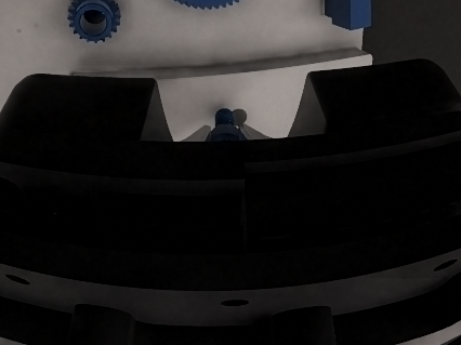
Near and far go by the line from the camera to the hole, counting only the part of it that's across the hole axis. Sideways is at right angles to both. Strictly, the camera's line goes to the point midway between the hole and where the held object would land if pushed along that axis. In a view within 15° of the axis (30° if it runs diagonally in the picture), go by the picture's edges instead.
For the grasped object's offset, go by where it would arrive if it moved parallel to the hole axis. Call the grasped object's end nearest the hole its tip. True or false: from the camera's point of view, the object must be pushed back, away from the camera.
True
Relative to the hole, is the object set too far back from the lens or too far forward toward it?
Too far forward toward the lens, 7 mm.
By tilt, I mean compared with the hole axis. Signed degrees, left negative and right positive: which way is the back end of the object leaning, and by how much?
-13°
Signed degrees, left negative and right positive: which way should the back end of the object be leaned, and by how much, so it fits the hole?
+13°
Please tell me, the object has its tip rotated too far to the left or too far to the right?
Too far to the right.
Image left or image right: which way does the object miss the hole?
Image left
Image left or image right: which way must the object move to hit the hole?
Image right
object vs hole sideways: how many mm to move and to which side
5 mm, right
